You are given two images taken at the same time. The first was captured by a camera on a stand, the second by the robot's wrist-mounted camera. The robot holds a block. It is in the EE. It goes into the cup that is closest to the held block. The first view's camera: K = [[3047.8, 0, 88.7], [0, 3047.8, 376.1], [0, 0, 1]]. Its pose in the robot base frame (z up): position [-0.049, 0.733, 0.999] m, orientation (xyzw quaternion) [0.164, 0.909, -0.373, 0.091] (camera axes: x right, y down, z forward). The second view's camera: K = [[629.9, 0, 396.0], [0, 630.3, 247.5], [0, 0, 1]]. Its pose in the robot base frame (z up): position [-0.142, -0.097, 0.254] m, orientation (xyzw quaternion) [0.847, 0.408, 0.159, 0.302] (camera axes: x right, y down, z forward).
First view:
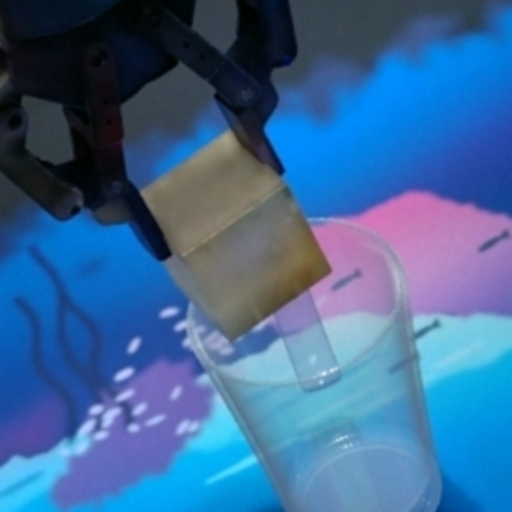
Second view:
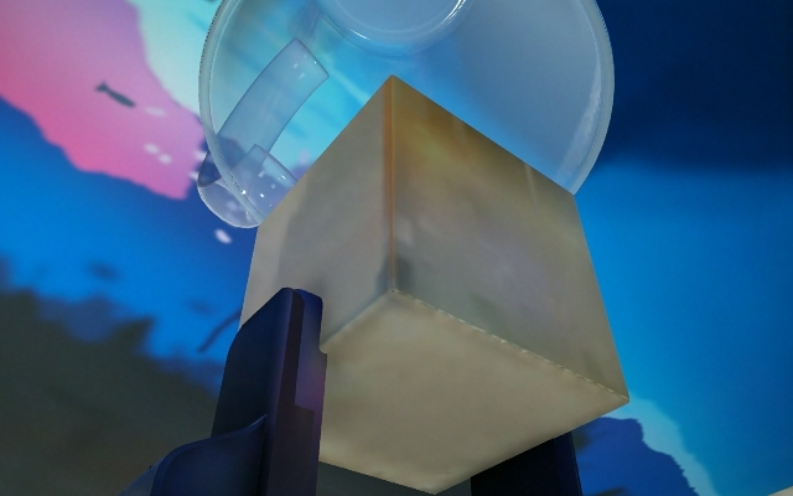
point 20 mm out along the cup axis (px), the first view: (282, 265)
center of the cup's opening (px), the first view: (294, 299)
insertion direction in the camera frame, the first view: [0.29, 0.65, 0.71]
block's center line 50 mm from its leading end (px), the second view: (420, 417)
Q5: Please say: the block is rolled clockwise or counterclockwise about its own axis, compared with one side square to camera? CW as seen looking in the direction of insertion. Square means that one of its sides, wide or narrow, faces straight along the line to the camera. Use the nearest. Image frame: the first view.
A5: counterclockwise
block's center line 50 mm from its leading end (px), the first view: (206, 191)
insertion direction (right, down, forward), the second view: [-0.02, -0.64, 0.77]
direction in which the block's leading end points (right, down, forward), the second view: [-0.01, -0.74, 0.67]
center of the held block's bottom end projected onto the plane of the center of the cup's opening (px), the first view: (260, 296)
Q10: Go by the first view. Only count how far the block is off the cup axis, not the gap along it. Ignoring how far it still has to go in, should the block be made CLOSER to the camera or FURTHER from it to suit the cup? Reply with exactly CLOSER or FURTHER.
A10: CLOSER
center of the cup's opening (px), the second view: (407, 127)
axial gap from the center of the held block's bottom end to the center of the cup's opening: 10.5 mm
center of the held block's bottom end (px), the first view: (253, 279)
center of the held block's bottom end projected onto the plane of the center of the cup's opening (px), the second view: (410, 183)
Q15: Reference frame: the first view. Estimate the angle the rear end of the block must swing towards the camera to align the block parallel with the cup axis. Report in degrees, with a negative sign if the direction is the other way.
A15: 5
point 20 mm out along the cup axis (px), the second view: (411, 177)
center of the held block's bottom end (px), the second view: (412, 210)
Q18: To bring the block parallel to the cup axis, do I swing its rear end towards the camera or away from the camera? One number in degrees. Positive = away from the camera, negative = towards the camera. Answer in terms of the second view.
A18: -8
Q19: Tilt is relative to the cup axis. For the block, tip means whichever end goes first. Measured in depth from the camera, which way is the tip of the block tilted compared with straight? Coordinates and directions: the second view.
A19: Toward the camera
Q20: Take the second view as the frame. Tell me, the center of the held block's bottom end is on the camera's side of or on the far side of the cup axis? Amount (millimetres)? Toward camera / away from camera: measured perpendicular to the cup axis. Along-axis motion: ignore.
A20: far side, 15.0 mm
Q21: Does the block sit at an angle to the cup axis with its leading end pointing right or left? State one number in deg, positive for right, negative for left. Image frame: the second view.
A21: 1
